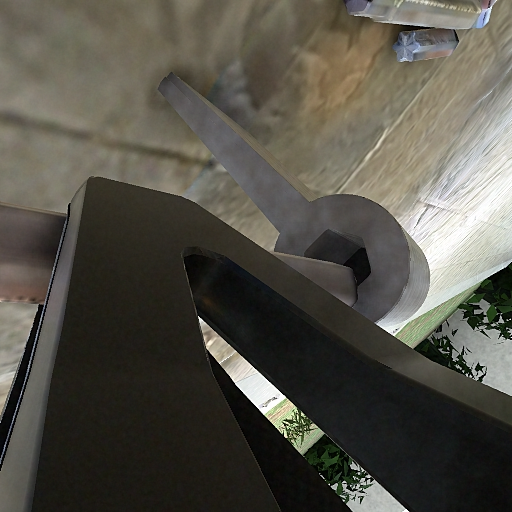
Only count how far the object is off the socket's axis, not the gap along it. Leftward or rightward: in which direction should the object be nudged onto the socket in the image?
Leftward
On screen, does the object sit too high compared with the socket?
No
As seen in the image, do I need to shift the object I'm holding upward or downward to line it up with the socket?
upward
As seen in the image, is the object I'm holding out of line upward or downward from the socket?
downward
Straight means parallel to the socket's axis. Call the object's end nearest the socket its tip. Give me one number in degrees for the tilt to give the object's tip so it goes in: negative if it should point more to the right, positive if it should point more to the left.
+23°
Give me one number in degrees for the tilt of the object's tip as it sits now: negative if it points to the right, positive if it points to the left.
-23°
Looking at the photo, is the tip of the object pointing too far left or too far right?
It's pointing too far right.
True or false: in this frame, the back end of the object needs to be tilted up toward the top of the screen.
False
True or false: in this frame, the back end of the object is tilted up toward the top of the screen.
True
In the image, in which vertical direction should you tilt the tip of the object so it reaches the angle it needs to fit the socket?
Up
